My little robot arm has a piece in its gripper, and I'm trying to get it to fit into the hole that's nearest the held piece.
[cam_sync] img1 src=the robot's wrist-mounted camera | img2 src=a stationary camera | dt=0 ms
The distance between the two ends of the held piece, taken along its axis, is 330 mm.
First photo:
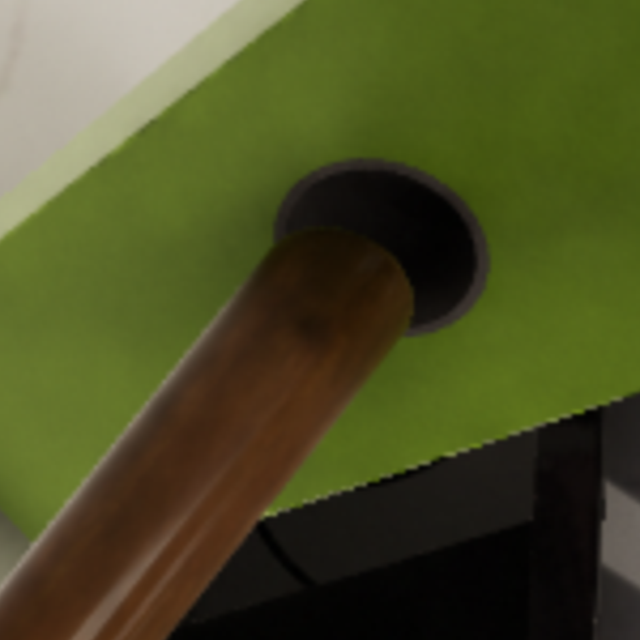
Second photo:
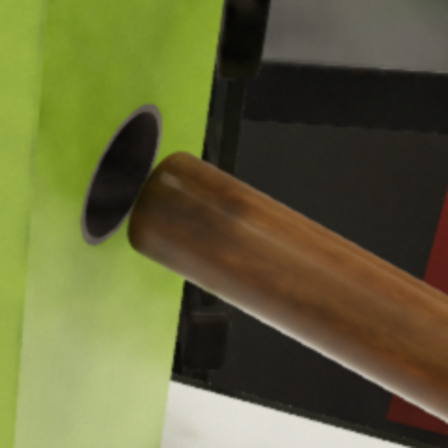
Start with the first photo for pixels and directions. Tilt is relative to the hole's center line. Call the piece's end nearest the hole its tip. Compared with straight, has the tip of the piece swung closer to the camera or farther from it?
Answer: closer
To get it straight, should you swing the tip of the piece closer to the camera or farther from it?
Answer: farther
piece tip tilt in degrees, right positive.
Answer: 2
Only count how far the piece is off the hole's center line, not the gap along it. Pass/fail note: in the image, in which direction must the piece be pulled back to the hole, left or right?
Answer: Right
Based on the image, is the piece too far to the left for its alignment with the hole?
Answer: Yes
